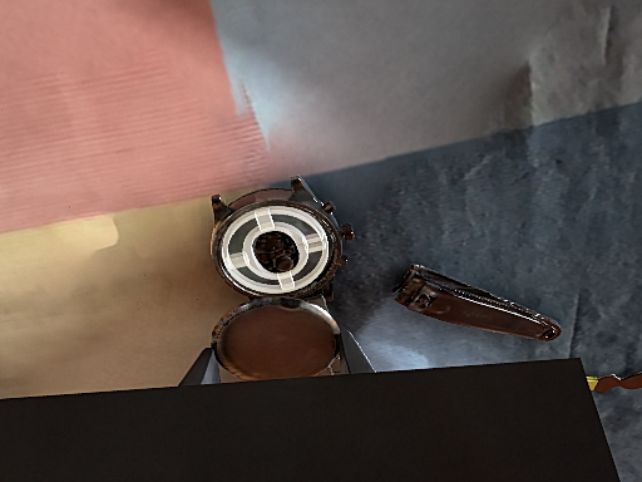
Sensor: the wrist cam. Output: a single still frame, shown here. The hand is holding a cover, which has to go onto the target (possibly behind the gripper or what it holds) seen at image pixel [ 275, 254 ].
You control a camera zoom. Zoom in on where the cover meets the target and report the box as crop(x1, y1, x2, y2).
crop(150, 140, 430, 420)
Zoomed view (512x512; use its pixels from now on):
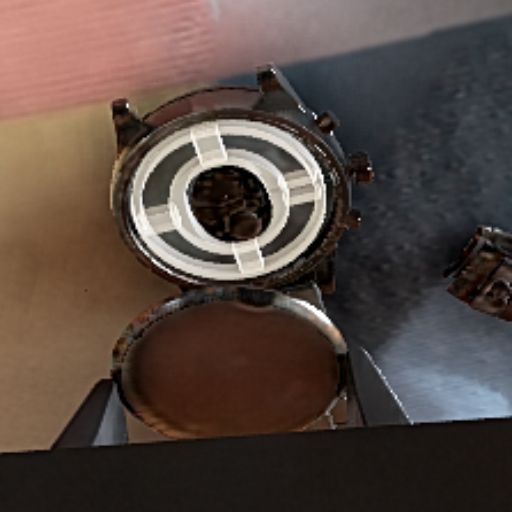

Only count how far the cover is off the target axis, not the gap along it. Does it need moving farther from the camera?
No.

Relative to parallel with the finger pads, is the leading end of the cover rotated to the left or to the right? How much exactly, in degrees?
Unclear from this view: probably between 22 degrees left and 14 degrees right. I'd look again from closer, or from another side.
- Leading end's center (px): (231,367)
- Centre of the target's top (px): (229,209)
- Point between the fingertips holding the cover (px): (234,387)
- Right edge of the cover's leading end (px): (348,365)
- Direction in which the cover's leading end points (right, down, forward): [-0.07, -0.61, 0.79]
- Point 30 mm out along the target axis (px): (231,325)
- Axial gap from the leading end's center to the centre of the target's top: 30 mm
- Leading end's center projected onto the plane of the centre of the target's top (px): (229,251)
